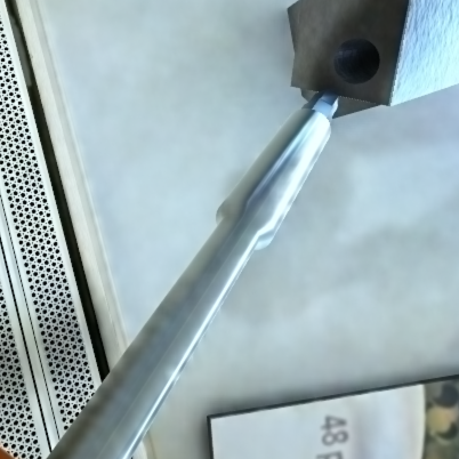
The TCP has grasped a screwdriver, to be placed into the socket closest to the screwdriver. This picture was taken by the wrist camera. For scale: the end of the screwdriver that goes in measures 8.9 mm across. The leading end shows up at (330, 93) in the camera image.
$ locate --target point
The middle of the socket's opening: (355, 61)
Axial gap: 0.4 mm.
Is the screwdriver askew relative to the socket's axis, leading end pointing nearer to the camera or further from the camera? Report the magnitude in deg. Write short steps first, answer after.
Leading end at (330, 93)
50 mm back along its center line: (263, 195)
If it were straight, that would be at (182, 132)
The difference has a component of 51.3 px nearer to the camera
At about 4.37 px/mm, that's 51.3 / 4.37 = 11.7 mm
Its rear end leans asin(11.7 / 50) = 14° that way, so its leading end points further from the camera
Answer: 14° further

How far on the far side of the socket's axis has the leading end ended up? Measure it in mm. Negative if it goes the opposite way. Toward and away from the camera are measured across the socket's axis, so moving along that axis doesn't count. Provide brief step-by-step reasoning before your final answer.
Leading end at (330, 93), socket at (355, 61)
Gap along the axis ≈ 0.4 mm
Pushed straight in, it lands at (331, 93)
Its miss has a component of 30.6 px further from the camera
Scale that way ≈ 4.21 px/mm
Offset = 30.6 / 4.21 = 7.3 mm
Answer: +7.3

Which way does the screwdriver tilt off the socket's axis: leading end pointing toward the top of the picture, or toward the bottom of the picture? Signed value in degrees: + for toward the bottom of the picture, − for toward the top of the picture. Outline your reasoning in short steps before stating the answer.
Leading end at (330, 93)
50 mm back along its center line: (263, 195)
If it were straight, that would be at (182, 132)
The difference has a component of 74.5 px toward the bottom of the picture
At about 5.8 px/mm, that's 74.5 / 5.8 = 12.8 mm
Its rear end leans asin(12.8 / 50) = 15° that way, so its leading end points toward the top of the picture
Answer: -15
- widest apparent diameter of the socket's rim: 47 px
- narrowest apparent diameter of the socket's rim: 45 px
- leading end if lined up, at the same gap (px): (355, 61)
